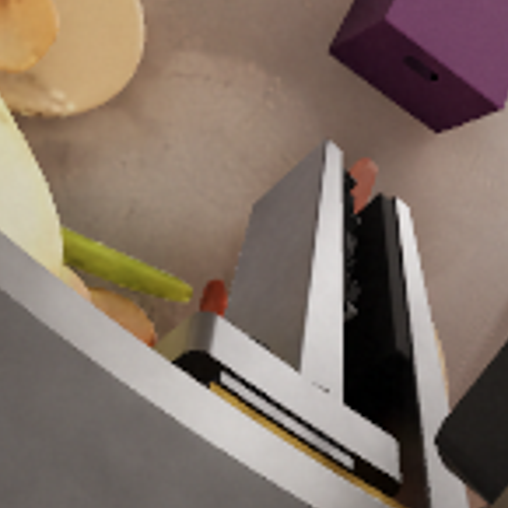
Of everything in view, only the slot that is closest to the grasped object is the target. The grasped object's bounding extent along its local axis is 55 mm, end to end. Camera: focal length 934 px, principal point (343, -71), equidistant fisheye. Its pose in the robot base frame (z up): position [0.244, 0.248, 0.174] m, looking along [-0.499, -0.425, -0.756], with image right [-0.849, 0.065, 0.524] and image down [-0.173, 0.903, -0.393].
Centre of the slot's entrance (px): (420, 68)
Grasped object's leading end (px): (370, 160)
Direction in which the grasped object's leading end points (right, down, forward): [0.43, -0.66, 0.61]
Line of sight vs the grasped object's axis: 64 degrees
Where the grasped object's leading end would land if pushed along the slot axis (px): (407, 76)
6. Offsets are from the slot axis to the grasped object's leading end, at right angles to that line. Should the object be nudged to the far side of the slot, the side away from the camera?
No
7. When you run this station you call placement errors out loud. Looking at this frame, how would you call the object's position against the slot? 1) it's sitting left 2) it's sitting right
1
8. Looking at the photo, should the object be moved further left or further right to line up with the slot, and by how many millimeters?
Further right, 1.8 mm
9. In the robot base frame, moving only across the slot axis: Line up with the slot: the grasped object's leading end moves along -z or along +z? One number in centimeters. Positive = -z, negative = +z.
-0.52
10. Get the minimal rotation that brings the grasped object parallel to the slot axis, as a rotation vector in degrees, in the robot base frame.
[1, -1, 3]
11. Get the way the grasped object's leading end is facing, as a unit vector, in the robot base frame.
[-0.56, -0.83, 0.03]
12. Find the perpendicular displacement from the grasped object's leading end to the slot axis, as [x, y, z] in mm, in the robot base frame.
[0.3, -0.2, 5.2]
